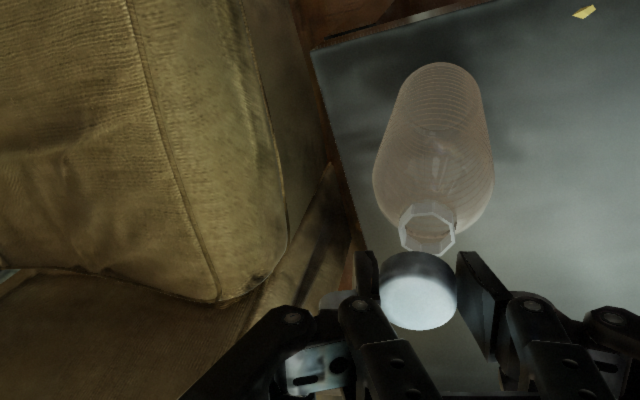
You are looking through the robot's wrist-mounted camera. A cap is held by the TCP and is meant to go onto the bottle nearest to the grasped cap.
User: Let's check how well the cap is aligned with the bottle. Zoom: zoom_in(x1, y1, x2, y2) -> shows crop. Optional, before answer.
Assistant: zoom_in(330, 180, 510, 360)
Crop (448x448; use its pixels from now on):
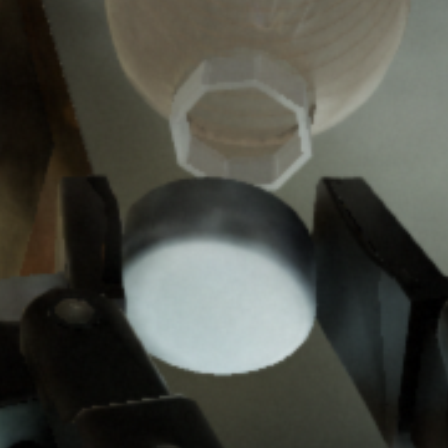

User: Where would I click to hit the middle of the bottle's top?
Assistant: (239,138)

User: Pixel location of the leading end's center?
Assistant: (213,248)

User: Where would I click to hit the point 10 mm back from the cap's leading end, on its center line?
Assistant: (210,296)

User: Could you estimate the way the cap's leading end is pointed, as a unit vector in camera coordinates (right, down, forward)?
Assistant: [0.23, -0.55, 0.80]

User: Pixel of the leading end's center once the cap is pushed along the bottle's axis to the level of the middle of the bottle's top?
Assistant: (222,153)

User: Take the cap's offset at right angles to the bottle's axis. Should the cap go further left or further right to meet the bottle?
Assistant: right

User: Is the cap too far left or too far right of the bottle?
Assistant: left

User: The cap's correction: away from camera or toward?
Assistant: Toward the camera.
